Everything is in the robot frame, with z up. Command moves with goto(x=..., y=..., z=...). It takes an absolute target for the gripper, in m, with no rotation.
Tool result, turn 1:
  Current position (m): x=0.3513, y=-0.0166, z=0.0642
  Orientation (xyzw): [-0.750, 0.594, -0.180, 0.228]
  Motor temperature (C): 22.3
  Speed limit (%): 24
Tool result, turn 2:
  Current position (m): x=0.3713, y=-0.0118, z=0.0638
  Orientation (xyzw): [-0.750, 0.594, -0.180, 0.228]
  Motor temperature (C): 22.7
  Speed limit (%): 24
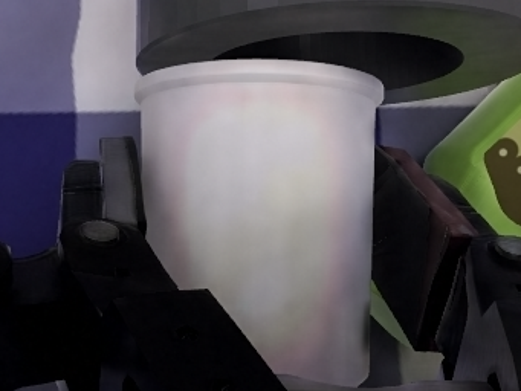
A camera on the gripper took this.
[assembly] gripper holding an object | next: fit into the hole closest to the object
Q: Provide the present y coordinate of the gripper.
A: -0.0118
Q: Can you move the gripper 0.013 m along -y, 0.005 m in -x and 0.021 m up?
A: goto(x=0.3663, y=-0.0248, z=0.0848)
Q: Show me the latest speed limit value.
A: 24%
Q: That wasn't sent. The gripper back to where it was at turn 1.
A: goto(x=0.3513, y=-0.0166, z=0.0642)
